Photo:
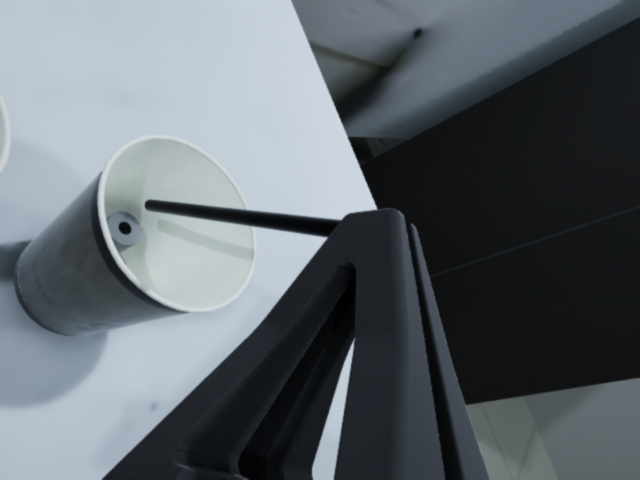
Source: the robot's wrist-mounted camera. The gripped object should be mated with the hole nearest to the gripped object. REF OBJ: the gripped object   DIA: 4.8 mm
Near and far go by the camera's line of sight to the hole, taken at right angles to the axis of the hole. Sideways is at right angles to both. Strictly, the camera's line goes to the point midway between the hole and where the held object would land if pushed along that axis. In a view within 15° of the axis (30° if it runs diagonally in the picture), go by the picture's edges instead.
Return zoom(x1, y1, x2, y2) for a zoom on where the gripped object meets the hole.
zoom(70, 120, 230, 280)
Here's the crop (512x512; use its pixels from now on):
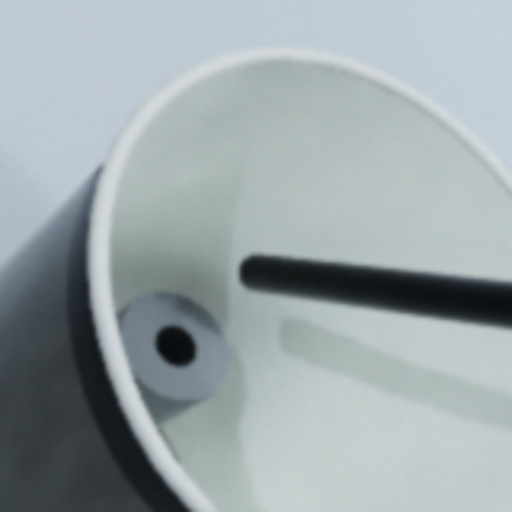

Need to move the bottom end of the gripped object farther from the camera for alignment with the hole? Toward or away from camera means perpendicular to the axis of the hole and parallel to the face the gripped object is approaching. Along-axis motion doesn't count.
Yes

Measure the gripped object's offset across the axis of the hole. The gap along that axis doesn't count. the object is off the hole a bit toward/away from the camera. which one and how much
toward, 5.6 mm

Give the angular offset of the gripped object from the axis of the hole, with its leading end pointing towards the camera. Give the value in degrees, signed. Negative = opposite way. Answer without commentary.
-22

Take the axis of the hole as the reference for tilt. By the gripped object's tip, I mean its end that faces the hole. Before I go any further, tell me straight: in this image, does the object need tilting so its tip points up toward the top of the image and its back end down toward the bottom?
No

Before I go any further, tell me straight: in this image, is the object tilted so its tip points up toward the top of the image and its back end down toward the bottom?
Yes
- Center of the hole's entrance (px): (176, 346)
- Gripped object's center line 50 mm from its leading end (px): (471, 300)
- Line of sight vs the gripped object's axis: 25°
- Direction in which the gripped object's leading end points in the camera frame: [-0.69, -0.11, 0.71]
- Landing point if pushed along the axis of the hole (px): (138, 353)
